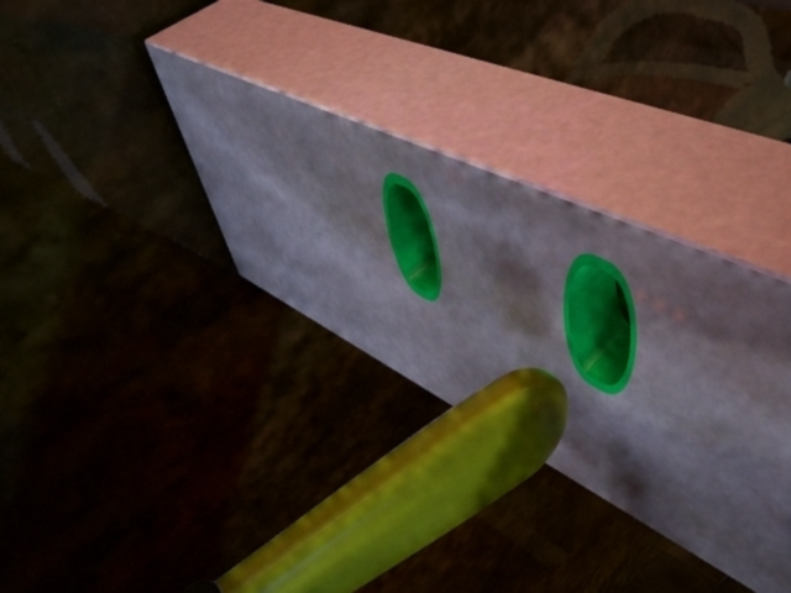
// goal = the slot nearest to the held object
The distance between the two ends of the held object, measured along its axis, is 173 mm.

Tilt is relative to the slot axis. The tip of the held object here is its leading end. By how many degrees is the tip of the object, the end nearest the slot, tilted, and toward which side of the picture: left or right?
12° to the right
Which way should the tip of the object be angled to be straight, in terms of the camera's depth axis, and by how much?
Away from the camera, 8°
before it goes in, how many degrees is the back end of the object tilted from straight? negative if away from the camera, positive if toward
-8°
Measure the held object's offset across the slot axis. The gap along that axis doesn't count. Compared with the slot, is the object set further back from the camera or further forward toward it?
Further back
